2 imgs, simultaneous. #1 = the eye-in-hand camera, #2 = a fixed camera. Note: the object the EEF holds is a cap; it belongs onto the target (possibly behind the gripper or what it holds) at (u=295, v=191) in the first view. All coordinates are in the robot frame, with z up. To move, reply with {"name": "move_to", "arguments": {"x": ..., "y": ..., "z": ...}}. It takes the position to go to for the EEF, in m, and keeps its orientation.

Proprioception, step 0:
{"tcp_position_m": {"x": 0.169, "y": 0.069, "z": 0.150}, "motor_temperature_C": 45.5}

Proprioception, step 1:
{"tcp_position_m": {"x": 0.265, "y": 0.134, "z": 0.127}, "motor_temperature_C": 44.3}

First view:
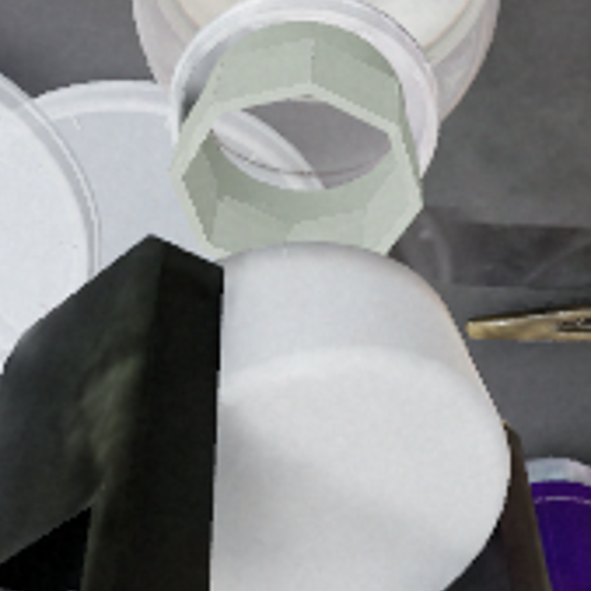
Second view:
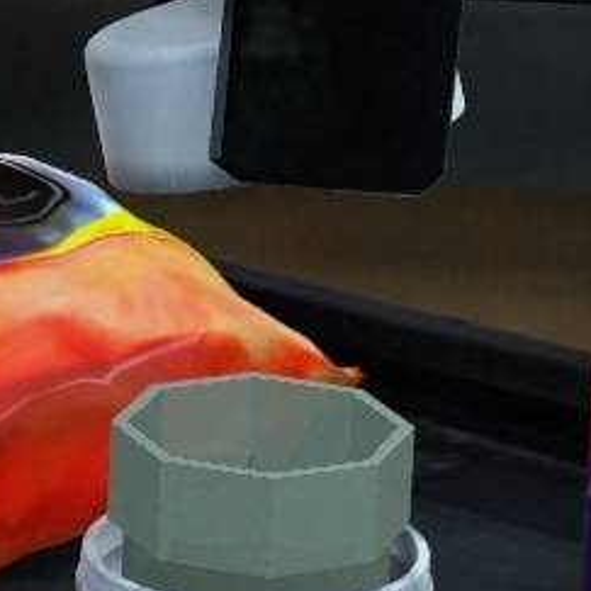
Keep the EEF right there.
{"name": "move_to", "arguments": {"x": 0.265, "y": 0.134, "z": 0.127}}

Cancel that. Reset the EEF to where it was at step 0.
{"name": "move_to", "arguments": {"x": 0.169, "y": 0.069, "z": 0.150}}
